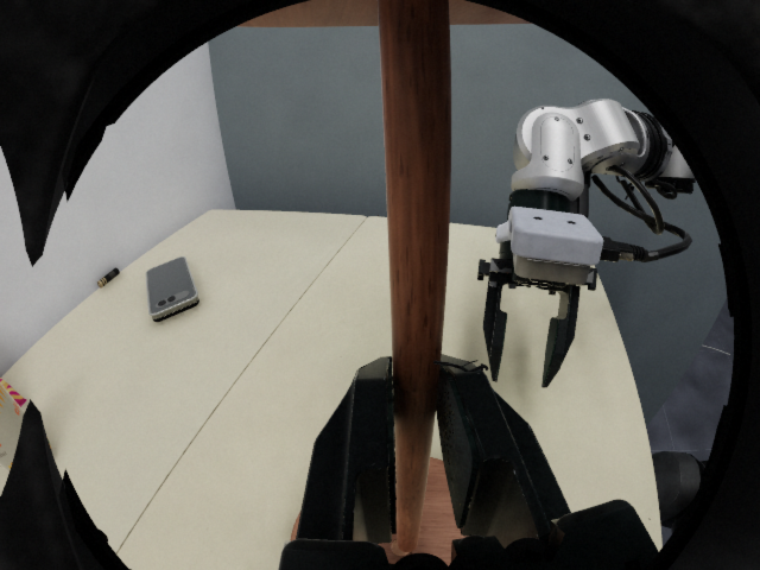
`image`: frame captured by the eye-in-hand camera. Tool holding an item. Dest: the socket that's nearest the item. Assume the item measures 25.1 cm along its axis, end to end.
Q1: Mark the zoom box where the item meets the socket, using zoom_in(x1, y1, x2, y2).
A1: zoom_in(330, 450, 450, 570)
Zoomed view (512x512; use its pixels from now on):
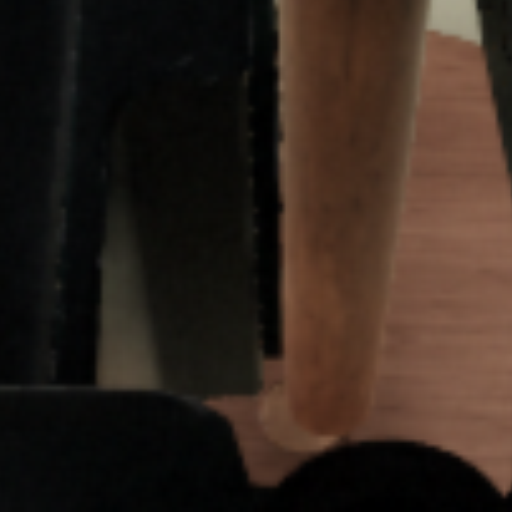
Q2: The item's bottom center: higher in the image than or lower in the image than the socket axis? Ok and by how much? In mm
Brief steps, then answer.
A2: Bottom at (330, 399), socket at (304, 412)
Gap along the axis ≈ 16.4 mm
Pushed straight in, it lands at (328, 423)
Its miss has a component of 11.7 px toward the bottom of the picture
Scale that way ≈ 6.01 px/mm
Offset = 11.7 / 6.01 = 1.9 mm
Answer: Lower, 1.9 mm
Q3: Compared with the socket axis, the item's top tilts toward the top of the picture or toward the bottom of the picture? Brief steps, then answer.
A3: Bottom at (330, 399)
50 mm back along its center line: (338, 283)
If it were straight, that would be at (338, 301)
The difference has a component of 18.6 px toward the top of the picture
At about 8.01 px/mm, that's 18.6 / 8.01 = 2.3 mm
Its top leans asin(2.3 / 50) = 3° that way, so its bottom points toward the bottom of the picture
Answer: Up
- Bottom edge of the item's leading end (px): (331, 438)
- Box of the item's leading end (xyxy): [287, 362, 373, 437]
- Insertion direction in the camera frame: [0.05, 0.83, 0.56]
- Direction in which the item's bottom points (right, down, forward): [0.05, 0.85, 0.52]
